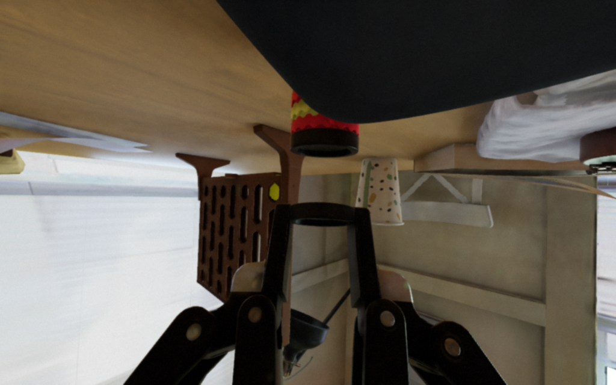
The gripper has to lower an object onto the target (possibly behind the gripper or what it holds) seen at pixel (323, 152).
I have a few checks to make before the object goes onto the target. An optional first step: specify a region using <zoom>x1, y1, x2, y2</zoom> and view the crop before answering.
<zoom>250, 120, 380, 250</zoom>
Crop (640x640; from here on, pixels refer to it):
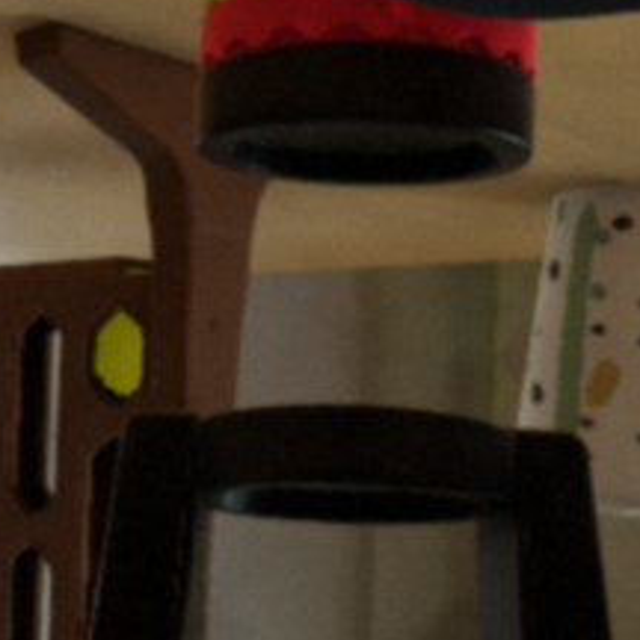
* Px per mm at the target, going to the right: 10.5
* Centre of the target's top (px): (362, 159)
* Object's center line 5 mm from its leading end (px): (348, 491)
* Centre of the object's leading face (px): (350, 438)
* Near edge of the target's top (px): (363, 119)

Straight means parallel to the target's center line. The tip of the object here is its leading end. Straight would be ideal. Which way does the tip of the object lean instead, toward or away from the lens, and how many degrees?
Away from the lens, 13.8°

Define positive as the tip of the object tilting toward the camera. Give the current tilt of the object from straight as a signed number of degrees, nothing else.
-13.8
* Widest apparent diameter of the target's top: 336 px
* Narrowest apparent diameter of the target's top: 68 px
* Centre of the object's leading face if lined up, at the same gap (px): (352, 438)

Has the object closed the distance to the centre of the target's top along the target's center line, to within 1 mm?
No
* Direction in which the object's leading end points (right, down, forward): [0.04, -0.97, 0.25]
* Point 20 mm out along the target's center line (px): (354, 367)
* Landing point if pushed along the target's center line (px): (360, 156)
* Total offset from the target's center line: 1.5 mm
